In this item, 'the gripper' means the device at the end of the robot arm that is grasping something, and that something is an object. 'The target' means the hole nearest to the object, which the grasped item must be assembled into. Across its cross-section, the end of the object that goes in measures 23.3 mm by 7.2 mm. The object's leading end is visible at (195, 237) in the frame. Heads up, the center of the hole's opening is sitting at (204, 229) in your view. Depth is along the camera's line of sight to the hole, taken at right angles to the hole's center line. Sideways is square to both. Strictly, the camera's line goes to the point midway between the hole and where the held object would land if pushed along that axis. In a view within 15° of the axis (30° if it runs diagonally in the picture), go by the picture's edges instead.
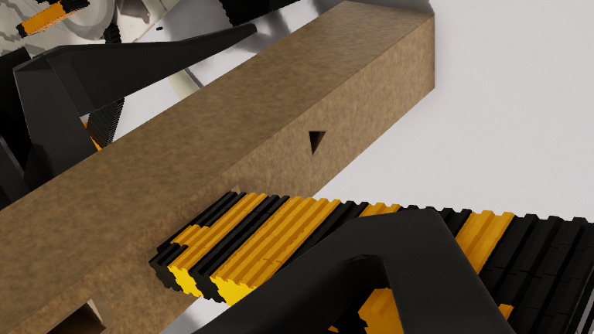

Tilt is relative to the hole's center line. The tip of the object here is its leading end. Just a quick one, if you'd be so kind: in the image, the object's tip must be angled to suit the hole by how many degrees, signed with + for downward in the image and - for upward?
-11°
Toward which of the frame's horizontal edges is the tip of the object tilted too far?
Toward the bottom edge
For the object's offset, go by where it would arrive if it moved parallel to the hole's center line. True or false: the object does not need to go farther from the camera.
False
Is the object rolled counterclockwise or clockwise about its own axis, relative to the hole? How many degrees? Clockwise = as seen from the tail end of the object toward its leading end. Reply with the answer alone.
Counterclockwise, 2°
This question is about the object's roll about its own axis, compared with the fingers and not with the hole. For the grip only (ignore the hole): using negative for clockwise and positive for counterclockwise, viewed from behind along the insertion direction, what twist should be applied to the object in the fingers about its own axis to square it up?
-2°
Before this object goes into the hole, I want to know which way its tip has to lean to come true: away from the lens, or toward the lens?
Toward the lens
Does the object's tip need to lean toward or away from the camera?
It needs to lean toward the camera.
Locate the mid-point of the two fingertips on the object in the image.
(403, 242)
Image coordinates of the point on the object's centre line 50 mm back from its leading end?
(399, 272)
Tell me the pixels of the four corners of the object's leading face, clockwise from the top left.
(146, 260), (225, 191), (238, 217), (163, 287)
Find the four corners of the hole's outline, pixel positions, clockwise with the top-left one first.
(156, 248), (238, 184), (245, 213), (167, 278)
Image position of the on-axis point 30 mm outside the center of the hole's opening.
(306, 281)
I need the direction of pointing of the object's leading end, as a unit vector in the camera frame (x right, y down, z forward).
[-0.72, -0.02, 0.69]
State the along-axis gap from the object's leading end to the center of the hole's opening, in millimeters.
6.6 mm
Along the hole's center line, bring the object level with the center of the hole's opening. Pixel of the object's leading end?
(175, 226)
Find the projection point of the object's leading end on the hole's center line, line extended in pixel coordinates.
(224, 239)
